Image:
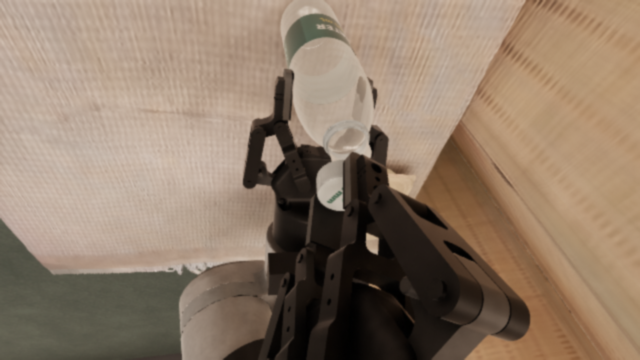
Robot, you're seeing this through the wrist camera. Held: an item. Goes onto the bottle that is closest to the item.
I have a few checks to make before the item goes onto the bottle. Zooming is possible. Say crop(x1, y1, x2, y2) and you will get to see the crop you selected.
crop(260, 100, 390, 230)
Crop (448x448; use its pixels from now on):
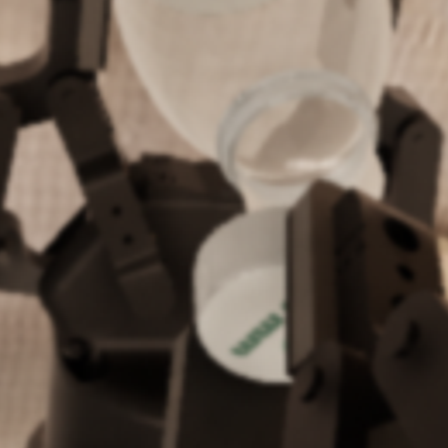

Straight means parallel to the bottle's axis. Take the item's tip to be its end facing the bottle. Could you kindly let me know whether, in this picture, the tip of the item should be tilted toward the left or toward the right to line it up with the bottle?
The tip should be tilted toward the left.

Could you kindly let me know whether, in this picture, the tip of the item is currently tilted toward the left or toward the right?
The tip is tilted toward the right.

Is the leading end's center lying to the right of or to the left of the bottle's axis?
Left

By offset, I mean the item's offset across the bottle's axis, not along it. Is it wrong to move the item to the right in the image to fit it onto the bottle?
No

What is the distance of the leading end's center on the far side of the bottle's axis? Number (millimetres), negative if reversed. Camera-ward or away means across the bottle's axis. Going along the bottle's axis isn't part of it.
-3

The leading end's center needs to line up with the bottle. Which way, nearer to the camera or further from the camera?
Further

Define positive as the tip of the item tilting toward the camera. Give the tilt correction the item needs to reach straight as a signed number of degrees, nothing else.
3

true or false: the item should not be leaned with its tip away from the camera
true
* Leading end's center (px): [284, 270]
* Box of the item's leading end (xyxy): [194, 204, 375, 330]
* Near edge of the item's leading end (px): [264, 205]
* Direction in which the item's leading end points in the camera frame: [0.01, -0.72, 0.70]
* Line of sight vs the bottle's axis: 44 deg
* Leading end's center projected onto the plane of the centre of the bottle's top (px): [264, 196]
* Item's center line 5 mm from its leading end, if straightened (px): [290, 292]
